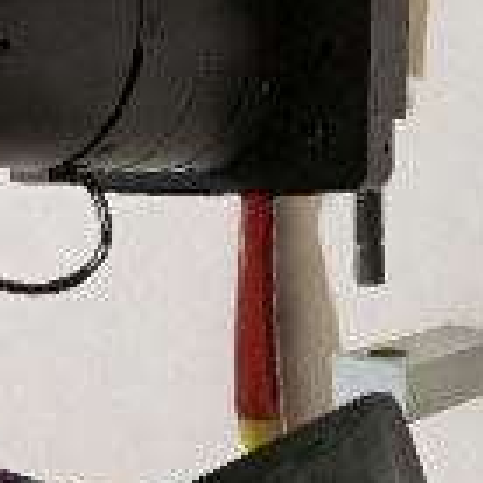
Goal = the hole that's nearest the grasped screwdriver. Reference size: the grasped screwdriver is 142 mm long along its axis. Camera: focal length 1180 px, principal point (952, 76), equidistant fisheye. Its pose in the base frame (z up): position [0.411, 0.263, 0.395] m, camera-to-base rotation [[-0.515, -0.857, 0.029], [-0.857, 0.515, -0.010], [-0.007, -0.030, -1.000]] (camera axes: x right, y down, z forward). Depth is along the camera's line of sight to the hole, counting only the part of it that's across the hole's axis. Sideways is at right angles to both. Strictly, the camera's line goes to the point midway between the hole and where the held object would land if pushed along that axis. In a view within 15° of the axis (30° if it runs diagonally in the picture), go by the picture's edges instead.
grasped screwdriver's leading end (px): (370, 284)
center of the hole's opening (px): (389, 353)
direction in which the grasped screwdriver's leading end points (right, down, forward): [0.01, 1.00, -0.05]
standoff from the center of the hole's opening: 23 mm
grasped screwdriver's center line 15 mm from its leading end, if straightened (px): (369, 236)
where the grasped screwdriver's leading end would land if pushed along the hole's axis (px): (372, 357)

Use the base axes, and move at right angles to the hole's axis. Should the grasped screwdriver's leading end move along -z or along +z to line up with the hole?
-z

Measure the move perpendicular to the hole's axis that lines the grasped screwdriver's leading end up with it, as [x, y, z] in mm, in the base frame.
[-1.1, -1.8, -8.4]

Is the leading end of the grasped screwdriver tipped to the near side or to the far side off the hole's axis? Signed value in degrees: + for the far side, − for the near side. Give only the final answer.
-2

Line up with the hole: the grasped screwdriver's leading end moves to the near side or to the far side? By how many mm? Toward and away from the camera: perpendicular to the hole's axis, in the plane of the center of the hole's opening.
Hard to tell from this view: somewhere between 0 mm and 22 mm to the far side. A closer look or another angle would help.

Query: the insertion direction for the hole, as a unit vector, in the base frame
[-0.84, 0.54, 0.00]

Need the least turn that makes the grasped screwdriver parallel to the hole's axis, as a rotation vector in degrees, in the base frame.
[-1, -1, -3]
